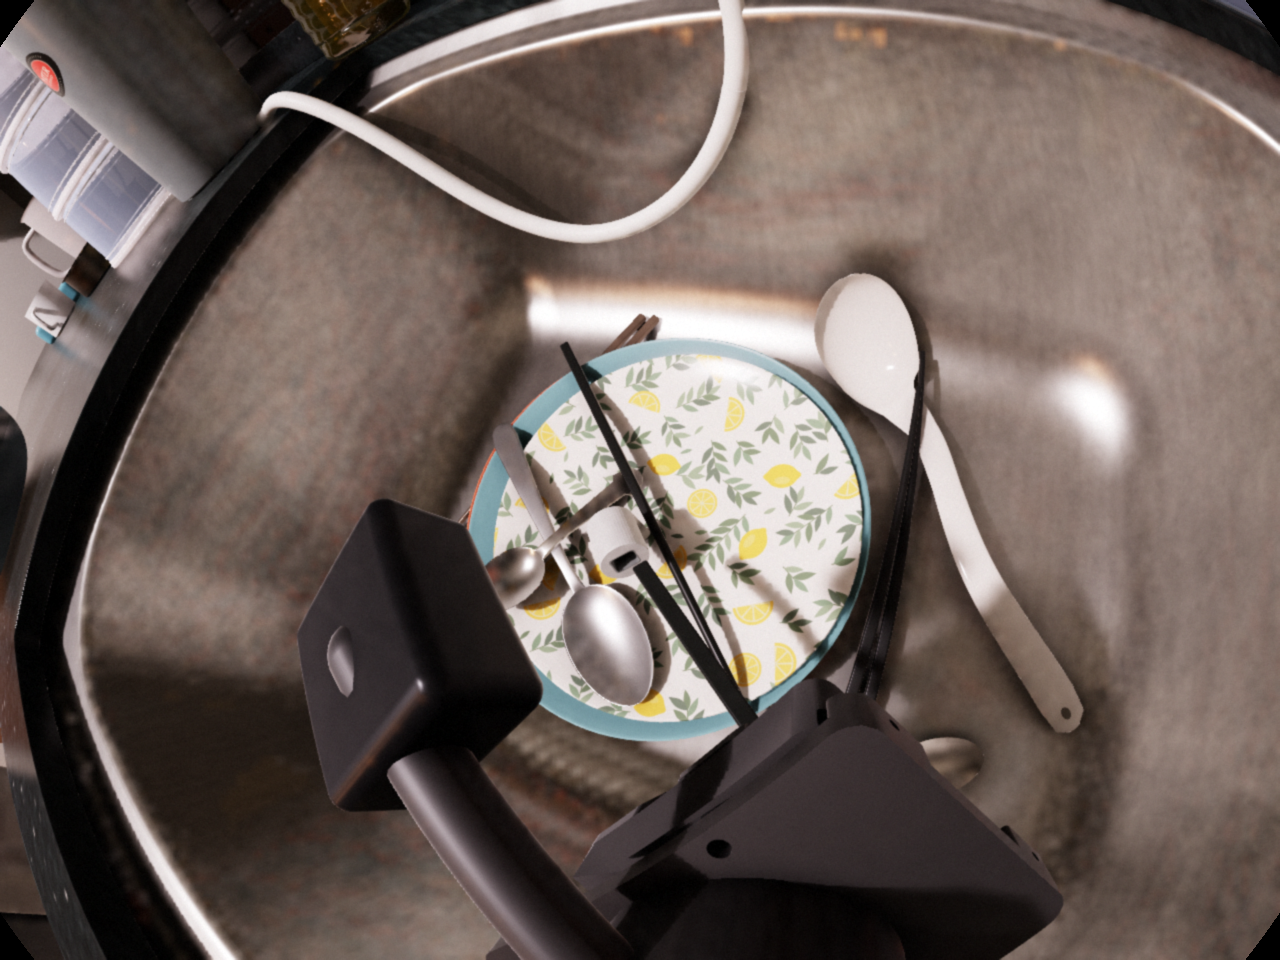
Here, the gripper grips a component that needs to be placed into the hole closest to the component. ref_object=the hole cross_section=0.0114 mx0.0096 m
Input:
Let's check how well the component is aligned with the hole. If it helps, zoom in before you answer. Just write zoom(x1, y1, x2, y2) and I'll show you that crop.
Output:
zoom(540, 480, 680, 620)
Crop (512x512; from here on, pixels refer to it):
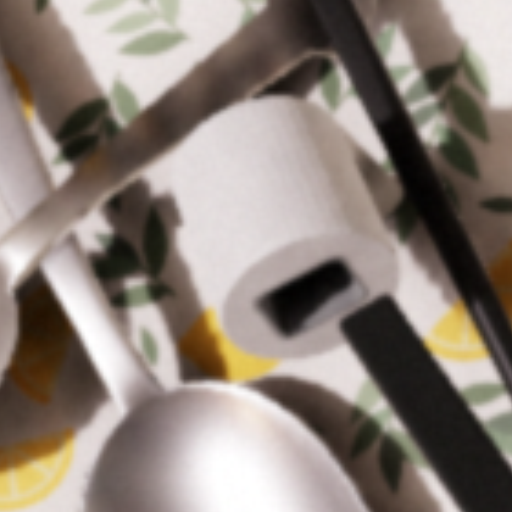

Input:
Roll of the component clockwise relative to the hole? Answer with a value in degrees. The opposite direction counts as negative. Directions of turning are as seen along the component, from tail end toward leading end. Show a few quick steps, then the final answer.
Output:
Across its leading end, its midline runs from (340, 331) to (393, 300)
Matched to the hole, that would run from (341, 333) to (391, 298)
So it's rolled about 7° clockwise
Answer: 7

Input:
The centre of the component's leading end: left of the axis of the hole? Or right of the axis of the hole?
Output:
Right

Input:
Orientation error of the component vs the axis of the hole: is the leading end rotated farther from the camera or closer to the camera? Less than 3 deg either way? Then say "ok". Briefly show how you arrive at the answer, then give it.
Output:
Leading end at (366, 316)
20 mm back along its center line: (450, 438)
If it were straight, that would be at (424, 452)
The difference has a component of 1.5 px closer to the camera
At about 5.0 px/mm, that's 1.5 / 5.0 = 0.3 mm
Its tail end leans asin(0.3 / 20) = 1° that way, so its leading end points farther from the camera
Answer: ok

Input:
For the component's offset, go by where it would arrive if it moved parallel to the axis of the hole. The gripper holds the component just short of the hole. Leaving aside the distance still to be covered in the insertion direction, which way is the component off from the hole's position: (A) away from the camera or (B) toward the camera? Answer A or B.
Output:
B

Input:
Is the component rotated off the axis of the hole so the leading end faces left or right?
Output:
Left

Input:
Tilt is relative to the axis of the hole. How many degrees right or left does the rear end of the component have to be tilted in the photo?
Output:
9° left.
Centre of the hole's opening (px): (311, 298)
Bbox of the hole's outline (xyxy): [254, 256, 367, 339]
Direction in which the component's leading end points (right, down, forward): [-0.45, -0.55, 0.70]
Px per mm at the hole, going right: 8.2
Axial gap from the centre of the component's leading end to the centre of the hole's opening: 12.9 mm
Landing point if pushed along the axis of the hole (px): (332, 235)
